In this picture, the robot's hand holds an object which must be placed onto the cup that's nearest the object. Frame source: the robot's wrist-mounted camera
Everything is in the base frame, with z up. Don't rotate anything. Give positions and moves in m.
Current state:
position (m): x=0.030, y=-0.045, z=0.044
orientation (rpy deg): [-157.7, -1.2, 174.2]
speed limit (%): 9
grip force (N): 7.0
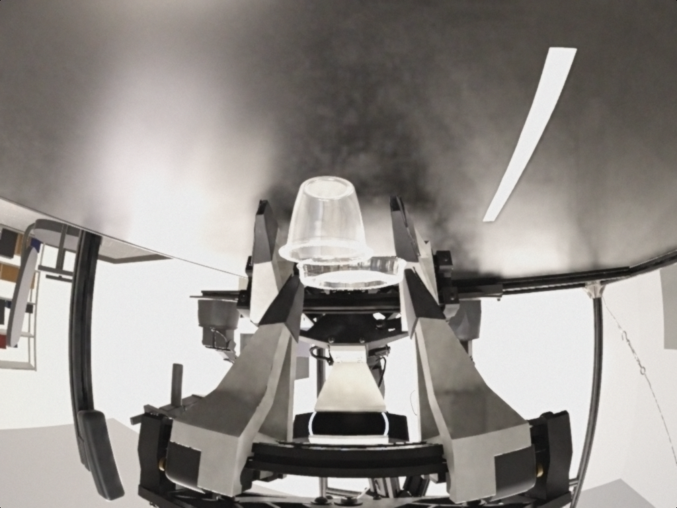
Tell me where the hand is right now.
x=0.030, y=-0.045, z=0.044

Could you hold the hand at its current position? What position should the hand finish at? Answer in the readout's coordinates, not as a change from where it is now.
x=0.030, y=-0.045, z=0.044
